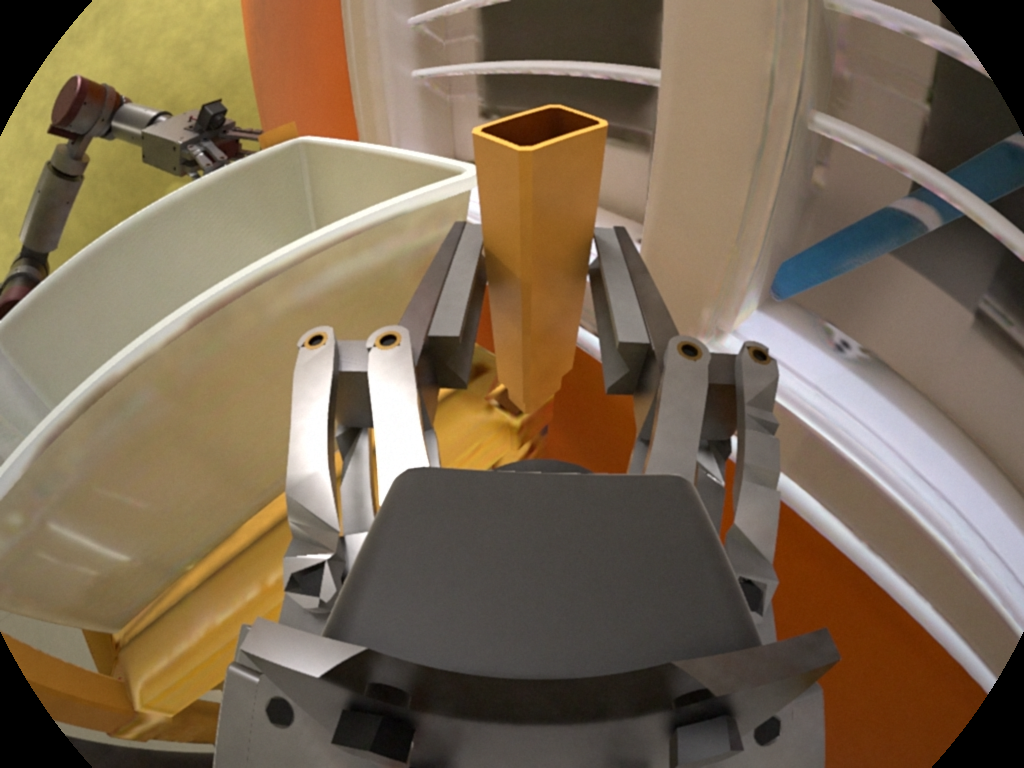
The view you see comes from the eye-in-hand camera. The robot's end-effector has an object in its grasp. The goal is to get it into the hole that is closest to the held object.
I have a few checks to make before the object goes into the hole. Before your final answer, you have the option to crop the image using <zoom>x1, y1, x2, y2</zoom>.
<zoom>350, 190, 680, 520</zoom>
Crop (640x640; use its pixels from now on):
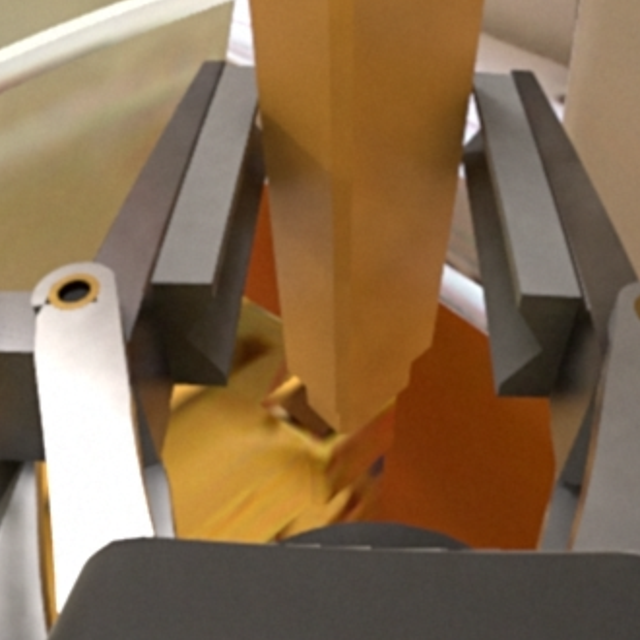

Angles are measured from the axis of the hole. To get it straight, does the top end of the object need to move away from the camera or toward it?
Away

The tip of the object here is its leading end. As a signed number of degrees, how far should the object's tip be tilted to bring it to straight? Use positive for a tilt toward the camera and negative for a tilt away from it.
+13.3°

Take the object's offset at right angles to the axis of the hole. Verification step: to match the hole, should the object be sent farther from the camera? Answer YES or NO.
YES
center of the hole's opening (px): [328, 392]
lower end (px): [358, 390]
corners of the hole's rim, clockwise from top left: [274, 403], [337, 354], [381, 381], [318, 434]
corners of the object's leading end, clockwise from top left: [304, 400], [372, 346], [412, 381], [344, 438]
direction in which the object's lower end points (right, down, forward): [0.03, 0.52, 0.85]
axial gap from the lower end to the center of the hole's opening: 9 mm
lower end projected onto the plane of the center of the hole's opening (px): [358, 413]
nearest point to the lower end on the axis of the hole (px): [328, 370]
